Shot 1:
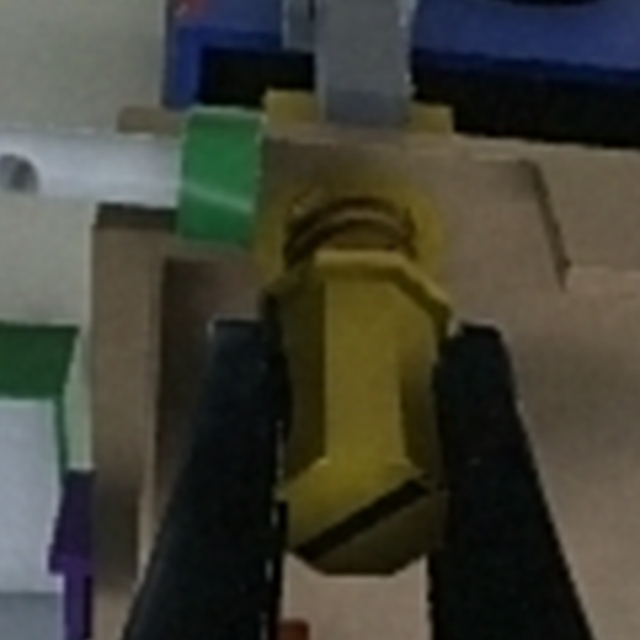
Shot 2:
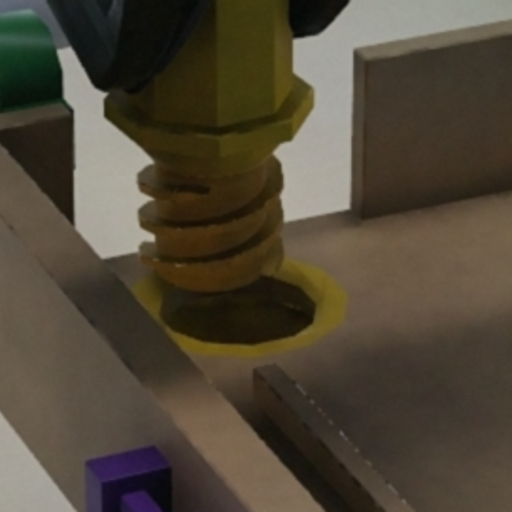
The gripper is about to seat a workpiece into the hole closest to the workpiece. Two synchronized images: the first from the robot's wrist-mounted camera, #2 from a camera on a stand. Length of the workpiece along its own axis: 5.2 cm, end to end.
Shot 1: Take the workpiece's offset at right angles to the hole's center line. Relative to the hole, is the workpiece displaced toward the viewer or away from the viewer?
Toward the viewer
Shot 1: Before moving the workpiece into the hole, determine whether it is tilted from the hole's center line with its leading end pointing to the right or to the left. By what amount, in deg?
0°
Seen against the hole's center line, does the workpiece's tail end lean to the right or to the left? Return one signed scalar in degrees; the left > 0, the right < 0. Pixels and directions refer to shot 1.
0
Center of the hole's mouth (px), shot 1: (349, 248)
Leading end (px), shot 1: (349, 222)
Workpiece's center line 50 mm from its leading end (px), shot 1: (359, 504)
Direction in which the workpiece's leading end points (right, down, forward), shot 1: [0.01, -0.58, 0.81]
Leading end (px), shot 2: (211, 266)
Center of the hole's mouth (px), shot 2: (237, 303)
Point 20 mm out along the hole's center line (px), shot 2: (238, 158)
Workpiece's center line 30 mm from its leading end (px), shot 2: (208, 48)
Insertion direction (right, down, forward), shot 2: [0.01, 0.87, 0.49]
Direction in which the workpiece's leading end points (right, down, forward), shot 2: [0.02, 0.88, 0.48]
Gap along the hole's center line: 2.3 mm
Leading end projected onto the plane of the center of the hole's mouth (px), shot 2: (211, 282)
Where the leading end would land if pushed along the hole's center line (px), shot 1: (348, 213)
